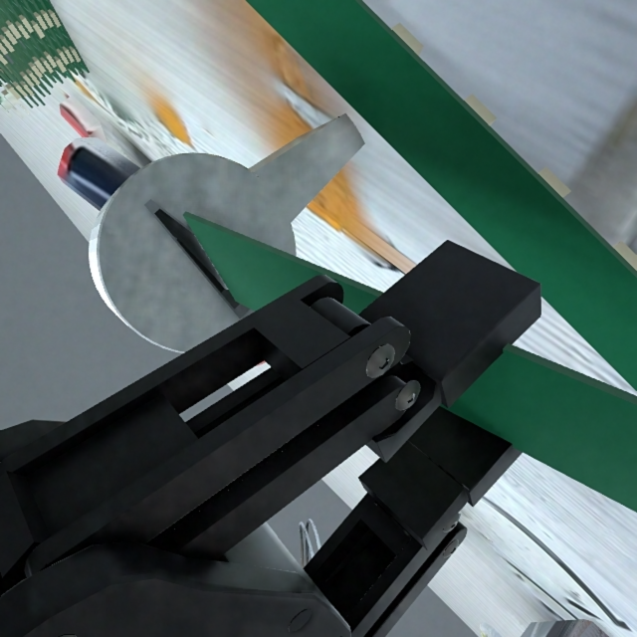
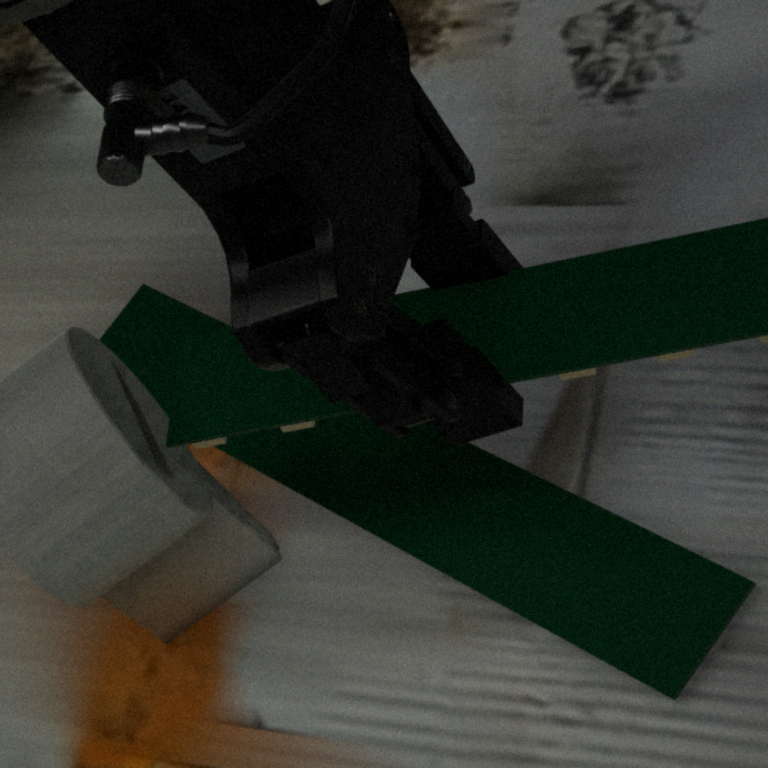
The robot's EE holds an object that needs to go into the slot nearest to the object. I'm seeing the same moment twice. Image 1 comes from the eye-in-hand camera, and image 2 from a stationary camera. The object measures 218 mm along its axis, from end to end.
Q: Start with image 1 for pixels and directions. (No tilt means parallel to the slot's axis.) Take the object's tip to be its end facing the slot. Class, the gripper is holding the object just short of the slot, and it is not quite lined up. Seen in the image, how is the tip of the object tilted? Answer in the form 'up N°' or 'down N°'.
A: up 17°

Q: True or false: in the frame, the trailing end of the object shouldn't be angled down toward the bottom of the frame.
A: True

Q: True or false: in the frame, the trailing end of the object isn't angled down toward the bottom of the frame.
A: False

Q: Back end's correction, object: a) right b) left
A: b

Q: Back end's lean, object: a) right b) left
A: a
